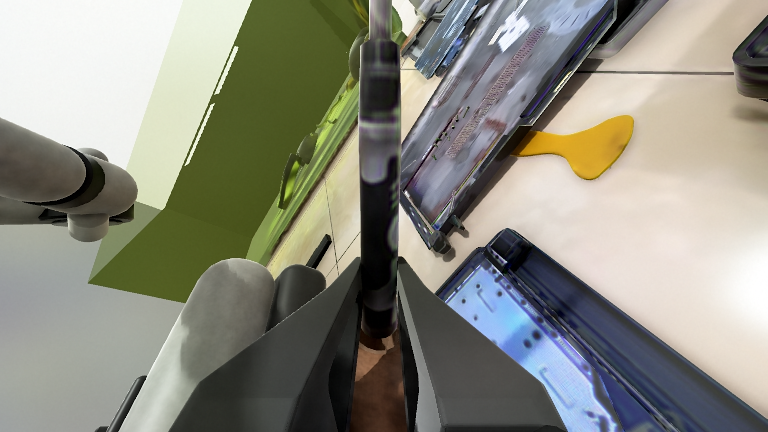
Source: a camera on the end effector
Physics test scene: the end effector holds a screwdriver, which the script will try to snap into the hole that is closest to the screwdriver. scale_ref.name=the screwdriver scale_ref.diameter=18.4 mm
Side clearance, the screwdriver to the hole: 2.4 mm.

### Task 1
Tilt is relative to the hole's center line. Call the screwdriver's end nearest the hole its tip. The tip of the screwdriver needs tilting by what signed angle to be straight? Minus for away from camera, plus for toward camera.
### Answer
+9°
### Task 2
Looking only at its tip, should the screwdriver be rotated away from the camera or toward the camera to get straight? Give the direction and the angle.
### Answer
Toward the camera, 9°
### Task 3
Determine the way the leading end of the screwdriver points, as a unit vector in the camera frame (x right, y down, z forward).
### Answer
[-0.01, 0.91, 0.42]
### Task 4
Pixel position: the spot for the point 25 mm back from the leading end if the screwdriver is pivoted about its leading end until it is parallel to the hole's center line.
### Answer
(387, 282)
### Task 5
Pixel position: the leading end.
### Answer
(379, 324)
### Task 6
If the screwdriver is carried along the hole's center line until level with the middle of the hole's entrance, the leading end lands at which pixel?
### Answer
(376, 337)
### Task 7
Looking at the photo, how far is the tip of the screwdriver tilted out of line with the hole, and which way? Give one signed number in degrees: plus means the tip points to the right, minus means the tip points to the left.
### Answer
8°
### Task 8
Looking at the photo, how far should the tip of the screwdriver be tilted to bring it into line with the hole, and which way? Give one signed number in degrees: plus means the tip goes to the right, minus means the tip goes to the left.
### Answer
-8°
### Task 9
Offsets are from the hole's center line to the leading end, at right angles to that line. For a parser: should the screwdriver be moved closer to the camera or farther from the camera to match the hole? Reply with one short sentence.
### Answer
It should be moved farther from the camera.
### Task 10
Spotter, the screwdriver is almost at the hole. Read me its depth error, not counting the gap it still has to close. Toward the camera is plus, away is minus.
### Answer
+3.8 mm
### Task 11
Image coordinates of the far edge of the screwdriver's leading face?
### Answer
(381, 311)
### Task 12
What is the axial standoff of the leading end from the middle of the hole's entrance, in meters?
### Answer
0.0082
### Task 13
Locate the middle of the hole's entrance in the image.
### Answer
(377, 332)
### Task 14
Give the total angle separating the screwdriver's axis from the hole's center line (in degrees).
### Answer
12
